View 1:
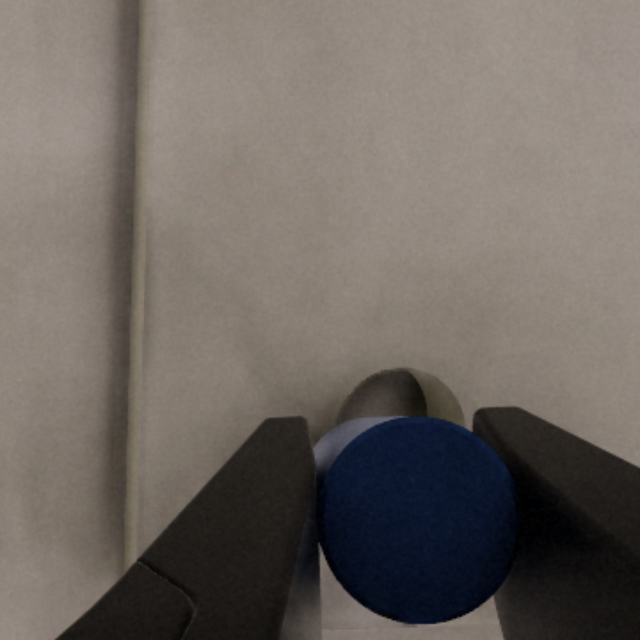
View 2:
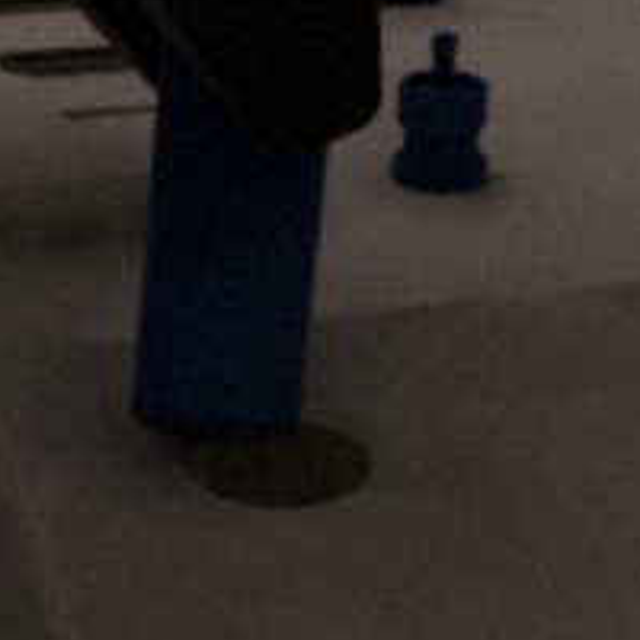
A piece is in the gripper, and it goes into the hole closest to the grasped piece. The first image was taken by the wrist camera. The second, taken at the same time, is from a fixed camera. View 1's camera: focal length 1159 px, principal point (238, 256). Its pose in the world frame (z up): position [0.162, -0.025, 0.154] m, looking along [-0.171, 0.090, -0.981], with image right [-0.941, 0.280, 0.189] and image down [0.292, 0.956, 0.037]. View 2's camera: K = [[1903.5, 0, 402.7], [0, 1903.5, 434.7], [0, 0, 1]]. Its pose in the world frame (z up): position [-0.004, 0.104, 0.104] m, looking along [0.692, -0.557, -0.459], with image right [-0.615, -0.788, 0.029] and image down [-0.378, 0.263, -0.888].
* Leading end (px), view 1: (369, 484)
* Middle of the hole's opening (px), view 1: (400, 436)
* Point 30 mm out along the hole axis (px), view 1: (502, 495)
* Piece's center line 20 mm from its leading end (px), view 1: (385, 495)
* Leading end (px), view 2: (214, 425)
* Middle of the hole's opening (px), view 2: (282, 462)
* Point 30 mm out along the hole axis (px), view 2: (281, 157)
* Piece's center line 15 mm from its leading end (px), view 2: (229, 268)
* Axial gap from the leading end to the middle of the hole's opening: 2.4 mm
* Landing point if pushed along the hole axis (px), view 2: (215, 448)
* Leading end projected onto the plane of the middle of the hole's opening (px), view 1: (363, 480)
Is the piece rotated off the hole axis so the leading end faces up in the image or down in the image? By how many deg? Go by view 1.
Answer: 10.2° down
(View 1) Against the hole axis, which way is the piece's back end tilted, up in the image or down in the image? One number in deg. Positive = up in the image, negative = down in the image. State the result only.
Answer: 10.2
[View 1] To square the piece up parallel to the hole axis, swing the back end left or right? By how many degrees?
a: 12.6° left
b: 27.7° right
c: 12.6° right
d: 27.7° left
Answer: c
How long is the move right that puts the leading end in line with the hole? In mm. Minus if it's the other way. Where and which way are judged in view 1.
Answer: 4.7
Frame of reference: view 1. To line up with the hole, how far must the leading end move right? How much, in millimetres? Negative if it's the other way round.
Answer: 4.7
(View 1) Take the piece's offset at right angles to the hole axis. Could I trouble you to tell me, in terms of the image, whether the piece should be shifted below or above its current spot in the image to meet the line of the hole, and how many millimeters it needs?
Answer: Above, 5.1 mm
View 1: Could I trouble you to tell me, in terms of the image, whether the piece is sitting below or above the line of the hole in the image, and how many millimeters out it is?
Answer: Below, 5.1 mm
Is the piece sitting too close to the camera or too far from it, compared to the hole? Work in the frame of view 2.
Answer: Too far
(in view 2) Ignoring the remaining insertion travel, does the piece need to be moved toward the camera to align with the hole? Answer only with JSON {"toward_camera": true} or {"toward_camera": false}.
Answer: {"toward_camera": true}
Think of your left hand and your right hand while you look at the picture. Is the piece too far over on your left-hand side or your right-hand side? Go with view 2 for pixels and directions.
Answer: It's too far over on the left-hand side.
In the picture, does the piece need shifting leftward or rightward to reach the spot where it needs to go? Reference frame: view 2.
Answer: It needs shifting rightward.
